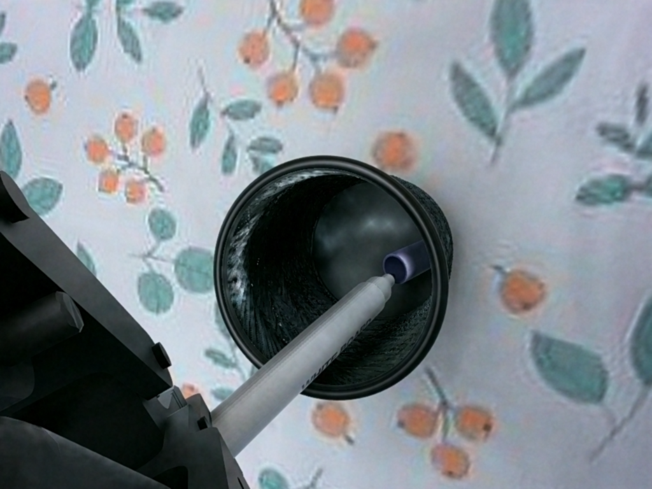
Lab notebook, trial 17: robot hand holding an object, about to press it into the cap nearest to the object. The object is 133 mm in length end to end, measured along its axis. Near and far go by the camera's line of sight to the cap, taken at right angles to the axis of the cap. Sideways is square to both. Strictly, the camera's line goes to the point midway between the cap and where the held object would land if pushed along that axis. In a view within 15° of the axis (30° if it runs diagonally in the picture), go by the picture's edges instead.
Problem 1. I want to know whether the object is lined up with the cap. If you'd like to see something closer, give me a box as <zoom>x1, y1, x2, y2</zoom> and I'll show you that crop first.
<zoom>330, 220, 430, 320</zoom>
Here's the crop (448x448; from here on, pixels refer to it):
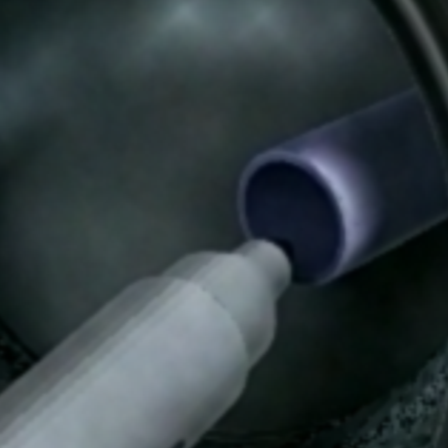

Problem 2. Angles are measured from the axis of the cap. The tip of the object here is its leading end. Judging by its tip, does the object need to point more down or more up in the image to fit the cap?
down

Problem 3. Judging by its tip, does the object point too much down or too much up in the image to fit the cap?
up

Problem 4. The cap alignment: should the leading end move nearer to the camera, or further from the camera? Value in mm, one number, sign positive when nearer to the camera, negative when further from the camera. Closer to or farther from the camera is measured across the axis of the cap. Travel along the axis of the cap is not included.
-0.6

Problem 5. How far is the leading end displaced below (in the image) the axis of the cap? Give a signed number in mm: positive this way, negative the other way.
+2.4

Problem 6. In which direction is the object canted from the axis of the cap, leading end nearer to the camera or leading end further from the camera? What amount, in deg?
further, 13 degrees

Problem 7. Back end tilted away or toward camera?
toward

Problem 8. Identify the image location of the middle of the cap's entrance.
[291, 219]

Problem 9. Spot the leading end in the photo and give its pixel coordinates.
[286, 246]

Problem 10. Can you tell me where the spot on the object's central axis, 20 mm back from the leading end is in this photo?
[205, 321]

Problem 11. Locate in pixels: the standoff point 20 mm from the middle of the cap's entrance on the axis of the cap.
[167, 278]

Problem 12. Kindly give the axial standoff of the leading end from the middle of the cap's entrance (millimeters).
3.0 mm

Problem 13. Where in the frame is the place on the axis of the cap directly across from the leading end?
[273, 227]

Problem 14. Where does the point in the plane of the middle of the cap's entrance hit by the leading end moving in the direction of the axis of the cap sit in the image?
[304, 237]

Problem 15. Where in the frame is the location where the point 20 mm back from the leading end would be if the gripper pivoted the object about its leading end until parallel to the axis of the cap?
[161, 308]
